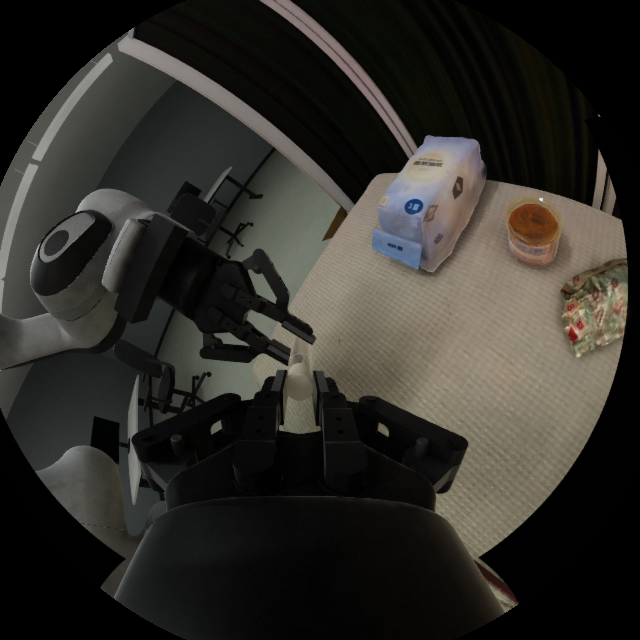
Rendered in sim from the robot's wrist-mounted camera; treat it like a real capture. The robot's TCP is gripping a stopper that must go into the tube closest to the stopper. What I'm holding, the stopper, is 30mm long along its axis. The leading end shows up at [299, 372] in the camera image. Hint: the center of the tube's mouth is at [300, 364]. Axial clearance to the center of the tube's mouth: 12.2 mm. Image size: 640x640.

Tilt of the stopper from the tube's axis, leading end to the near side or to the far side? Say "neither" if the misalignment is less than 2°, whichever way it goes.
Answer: neither
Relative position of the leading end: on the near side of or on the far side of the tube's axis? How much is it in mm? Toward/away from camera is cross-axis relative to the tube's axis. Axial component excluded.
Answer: 2.4 mm to the far side
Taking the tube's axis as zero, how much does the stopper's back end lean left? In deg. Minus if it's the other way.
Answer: -1
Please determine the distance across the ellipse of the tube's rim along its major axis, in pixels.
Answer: 21
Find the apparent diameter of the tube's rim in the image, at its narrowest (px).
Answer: 20
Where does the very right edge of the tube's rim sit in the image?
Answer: [311, 365]
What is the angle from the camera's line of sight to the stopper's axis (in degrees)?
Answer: 21
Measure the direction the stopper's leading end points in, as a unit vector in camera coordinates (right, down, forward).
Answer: [-0.07, -0.15, 0.99]
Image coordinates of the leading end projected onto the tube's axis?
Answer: [300, 369]
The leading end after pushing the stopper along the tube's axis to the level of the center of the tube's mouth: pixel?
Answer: [299, 367]
